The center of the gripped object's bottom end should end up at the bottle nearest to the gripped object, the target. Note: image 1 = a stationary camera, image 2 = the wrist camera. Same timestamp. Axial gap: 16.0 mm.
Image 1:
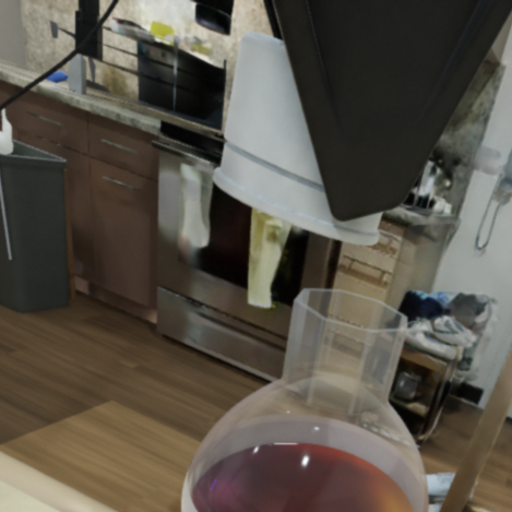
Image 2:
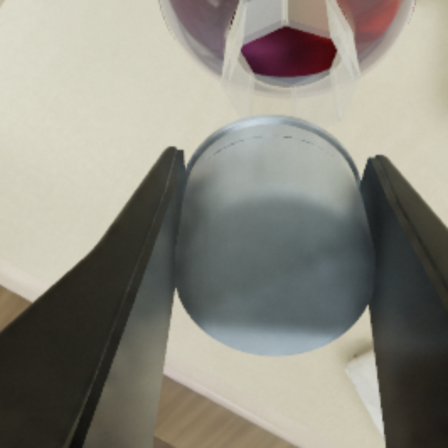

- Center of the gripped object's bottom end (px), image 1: (300,212)
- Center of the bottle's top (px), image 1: (354,308)
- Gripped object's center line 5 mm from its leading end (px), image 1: (306,185)
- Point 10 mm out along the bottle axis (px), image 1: (365,263)
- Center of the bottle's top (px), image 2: (289,81)
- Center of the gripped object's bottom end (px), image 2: (271,195)
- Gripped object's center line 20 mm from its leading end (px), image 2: (272,264)
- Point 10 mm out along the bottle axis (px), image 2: (290,108)
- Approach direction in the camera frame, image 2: [0.04, -0.42, 0.91]
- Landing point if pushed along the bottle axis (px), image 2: (271,145)
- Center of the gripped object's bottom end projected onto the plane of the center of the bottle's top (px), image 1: (287,291)
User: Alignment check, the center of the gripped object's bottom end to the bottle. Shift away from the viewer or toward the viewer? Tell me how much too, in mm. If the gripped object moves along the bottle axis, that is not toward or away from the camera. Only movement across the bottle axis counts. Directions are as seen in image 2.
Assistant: Toward, 14.1 mm
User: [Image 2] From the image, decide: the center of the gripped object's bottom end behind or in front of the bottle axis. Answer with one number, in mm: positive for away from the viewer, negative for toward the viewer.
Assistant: +14.1
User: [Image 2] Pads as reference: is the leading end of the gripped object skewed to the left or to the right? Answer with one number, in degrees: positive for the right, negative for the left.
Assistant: 0
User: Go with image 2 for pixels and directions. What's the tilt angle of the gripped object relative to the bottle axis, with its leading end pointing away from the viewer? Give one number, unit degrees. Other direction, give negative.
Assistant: +6
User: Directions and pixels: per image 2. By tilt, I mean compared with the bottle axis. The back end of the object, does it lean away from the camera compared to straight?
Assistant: No
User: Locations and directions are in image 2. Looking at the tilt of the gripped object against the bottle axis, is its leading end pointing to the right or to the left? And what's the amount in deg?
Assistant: Left, 1°
